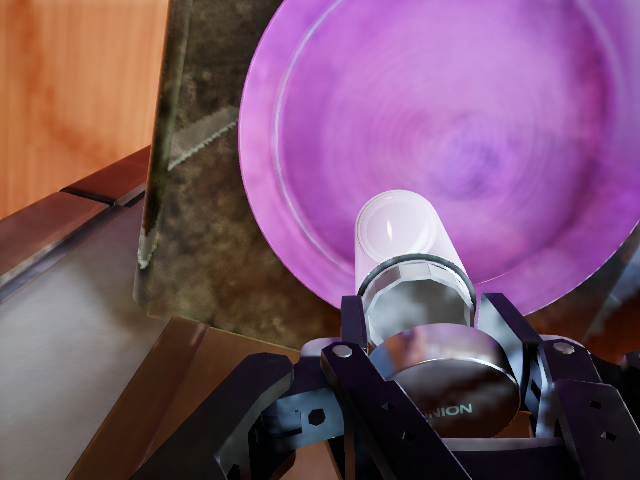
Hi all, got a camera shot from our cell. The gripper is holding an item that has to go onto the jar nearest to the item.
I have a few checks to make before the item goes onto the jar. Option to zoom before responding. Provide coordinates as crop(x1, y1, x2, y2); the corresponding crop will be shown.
crop(320, 210, 590, 480)
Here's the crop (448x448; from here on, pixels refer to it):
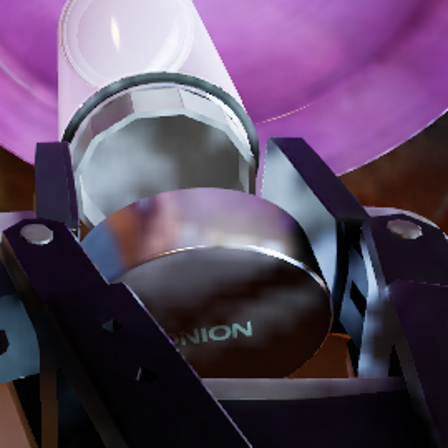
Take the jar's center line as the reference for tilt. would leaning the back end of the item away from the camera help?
no
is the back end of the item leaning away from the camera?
yes
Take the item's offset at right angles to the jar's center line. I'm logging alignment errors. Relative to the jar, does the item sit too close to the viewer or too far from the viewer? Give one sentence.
It sits too far from the viewer.
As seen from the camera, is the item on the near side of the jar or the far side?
far
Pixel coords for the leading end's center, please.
(188, 272)
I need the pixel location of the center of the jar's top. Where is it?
(165, 188)
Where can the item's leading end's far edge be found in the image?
(204, 342)
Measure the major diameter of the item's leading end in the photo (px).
243 px
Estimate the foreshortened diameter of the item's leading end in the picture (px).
155 px
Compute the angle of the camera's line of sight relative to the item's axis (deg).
52°
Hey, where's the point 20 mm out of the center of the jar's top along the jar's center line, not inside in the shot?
(179, 250)
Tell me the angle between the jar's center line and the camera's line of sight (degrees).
34°
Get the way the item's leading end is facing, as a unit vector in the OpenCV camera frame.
[0.00, -0.57, 0.82]
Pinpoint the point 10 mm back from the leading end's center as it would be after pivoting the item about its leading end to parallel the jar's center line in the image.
(197, 311)
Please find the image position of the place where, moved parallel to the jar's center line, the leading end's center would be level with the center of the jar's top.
(172, 206)
